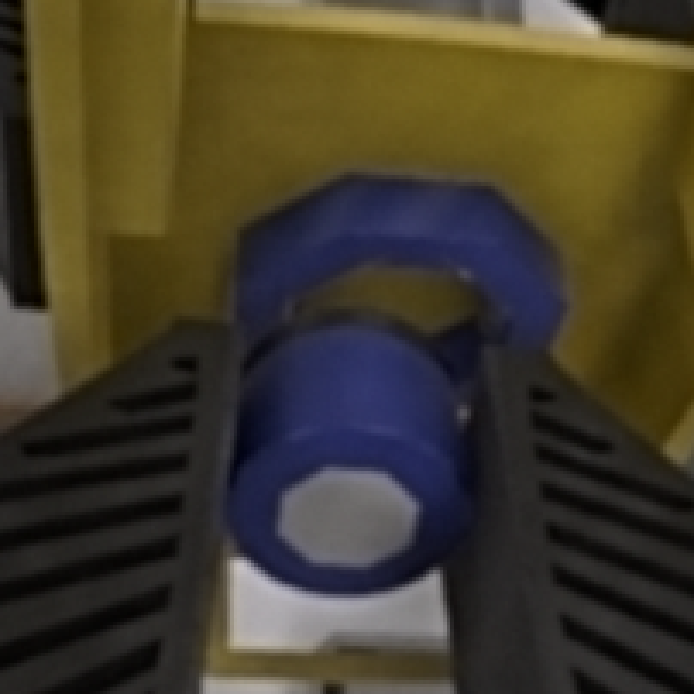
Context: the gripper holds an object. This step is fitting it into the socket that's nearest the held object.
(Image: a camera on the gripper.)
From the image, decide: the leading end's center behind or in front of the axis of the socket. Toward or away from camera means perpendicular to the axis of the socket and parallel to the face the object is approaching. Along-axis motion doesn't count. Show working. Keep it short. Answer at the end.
Leading end at (345, 381), socket at (393, 337)
Gap along the axis ≈ 10.3 mm
Pushed straight in, it lands at (343, 297)
Its miss has a component of 41.9 px toward the viewer
Scale that way ≈ 5.3 px/mm
Offset = 41.9 / 5.3 = 7.9 mm
Answer: in front
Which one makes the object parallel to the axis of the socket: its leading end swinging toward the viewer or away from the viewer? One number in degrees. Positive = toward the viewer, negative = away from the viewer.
19
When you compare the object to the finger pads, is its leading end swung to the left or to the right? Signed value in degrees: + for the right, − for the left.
0
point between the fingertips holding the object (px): (346, 449)
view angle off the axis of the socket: 56°
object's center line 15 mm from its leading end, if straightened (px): (349, 515)
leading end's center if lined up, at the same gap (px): (397, 418)
